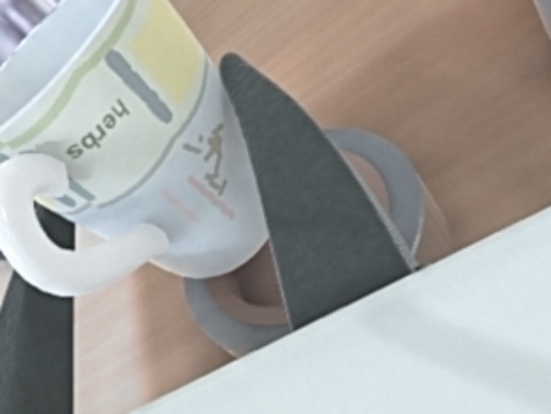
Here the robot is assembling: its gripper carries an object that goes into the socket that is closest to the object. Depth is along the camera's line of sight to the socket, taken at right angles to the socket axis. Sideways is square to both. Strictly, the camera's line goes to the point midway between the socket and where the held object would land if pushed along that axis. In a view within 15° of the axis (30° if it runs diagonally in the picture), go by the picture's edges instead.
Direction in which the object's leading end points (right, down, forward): [0.64, 0.57, 0.51]

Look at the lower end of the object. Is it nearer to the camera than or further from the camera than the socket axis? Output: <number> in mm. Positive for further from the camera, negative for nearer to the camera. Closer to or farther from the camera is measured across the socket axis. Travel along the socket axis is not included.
+19.2

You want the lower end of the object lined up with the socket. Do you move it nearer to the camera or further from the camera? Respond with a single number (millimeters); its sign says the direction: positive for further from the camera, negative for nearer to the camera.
-19.2
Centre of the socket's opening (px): (286, 229)
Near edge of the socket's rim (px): (337, 276)
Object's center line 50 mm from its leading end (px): (134, 135)
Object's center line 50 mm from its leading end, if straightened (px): (138, 135)
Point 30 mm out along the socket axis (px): (237, 177)
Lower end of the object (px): (227, 221)
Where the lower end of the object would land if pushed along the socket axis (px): (234, 227)

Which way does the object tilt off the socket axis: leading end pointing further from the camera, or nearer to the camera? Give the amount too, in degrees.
Nearer, 2 degrees

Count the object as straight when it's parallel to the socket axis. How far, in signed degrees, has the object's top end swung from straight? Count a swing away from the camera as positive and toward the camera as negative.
+2°

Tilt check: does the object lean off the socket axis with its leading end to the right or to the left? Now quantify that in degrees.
Right, 1 degree

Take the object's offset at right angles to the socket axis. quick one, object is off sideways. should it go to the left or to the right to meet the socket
to the right

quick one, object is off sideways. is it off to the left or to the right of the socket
to the left
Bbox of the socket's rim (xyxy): [216, 161, 368, 307]
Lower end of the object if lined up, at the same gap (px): (279, 222)
